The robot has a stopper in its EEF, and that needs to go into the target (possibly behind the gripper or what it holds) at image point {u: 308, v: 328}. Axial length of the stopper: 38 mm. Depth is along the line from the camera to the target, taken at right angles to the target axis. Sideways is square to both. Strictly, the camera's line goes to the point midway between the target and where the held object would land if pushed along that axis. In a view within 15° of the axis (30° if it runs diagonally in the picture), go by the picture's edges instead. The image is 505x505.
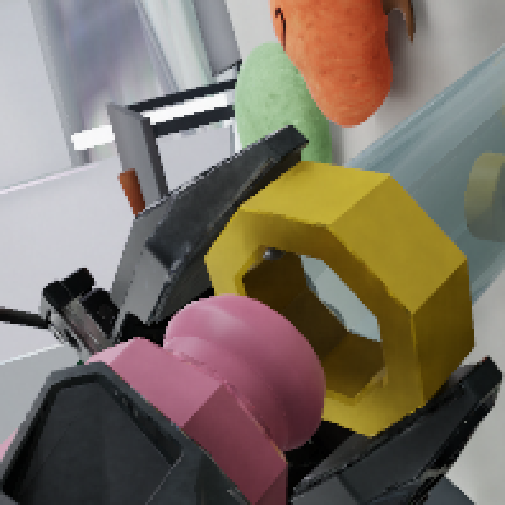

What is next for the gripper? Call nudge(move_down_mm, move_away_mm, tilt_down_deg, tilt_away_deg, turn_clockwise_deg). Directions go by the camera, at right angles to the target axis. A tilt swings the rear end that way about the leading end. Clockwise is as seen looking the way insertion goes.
nudge(1.5, 5.5, -5, 1, 0)
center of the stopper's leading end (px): [262, 354]
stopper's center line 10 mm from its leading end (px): [214, 408]
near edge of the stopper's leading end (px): [297, 322]
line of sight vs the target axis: 55°
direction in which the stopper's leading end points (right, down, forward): [0.58, -0.65, 0.49]
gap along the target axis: 1.15 cm
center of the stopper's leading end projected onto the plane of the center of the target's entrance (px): [318, 303]
